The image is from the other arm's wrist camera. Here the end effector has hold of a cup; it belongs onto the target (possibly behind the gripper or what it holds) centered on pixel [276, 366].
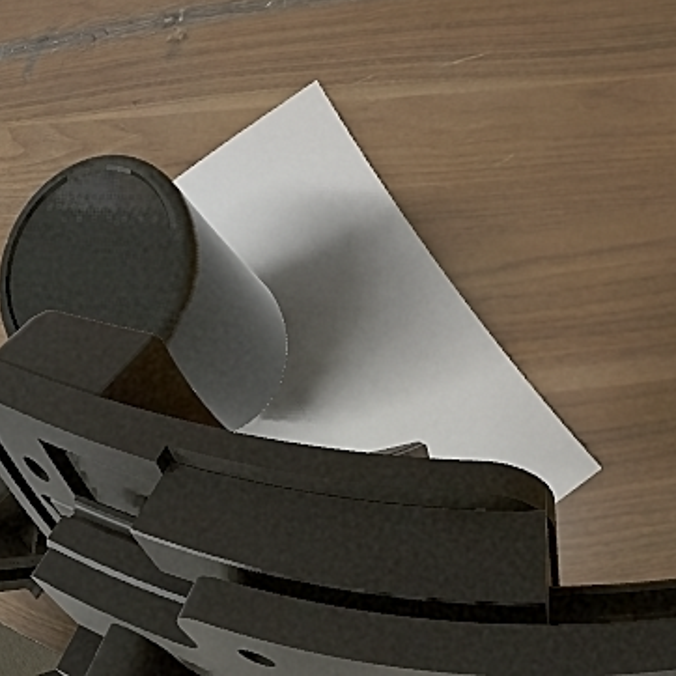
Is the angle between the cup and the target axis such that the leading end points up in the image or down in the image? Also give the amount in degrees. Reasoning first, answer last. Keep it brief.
Leading end at (202, 346)
50 mm back along its center line: (153, 313)
If it were straight, that would be at (141, 329)
The difference has a component of 19.1 px up in the image
At about 2.32 px/mm, that's 19.1 / 2.32 = 8.2 mm
Its back end leans asin(8.2 / 50) = 9° that way, so its leading end points down in the image
Final answer: down, 9 degrees
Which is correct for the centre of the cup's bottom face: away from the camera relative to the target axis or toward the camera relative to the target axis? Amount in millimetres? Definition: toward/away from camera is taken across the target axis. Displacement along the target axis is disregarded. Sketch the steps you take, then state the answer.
Leading end at (202, 346), target at (276, 366)
Gap along the axis ≈ 45.0 mm
Pushed straight on, it lands at (245, 356)
Its miss has a component of 32.1 px away from the camera
Scale that way ≈ 1.59 px/mm
Offset = 32.1 / 1.59 = 20.2 mm
Final answer: away, 20.2 mm
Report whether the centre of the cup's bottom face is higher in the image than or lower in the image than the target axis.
higher
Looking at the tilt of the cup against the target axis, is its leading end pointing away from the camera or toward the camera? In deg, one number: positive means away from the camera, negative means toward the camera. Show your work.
Leading end at (202, 346)
50 mm back along its center line: (153, 313)
If it were straight, that would be at (141, 329)
The difference has a component of 7.6 px toward the camera
At about 1.79 px/mm, that's 7.6 / 1.79 = 4.2 mm
Its back end leans asin(4.2 / 50) = 5° that way, so its leading end points away from the camera
Final answer: 5
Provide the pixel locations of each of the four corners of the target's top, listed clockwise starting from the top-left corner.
(72, 258), (317, 79), (602, 468), (279, 663)
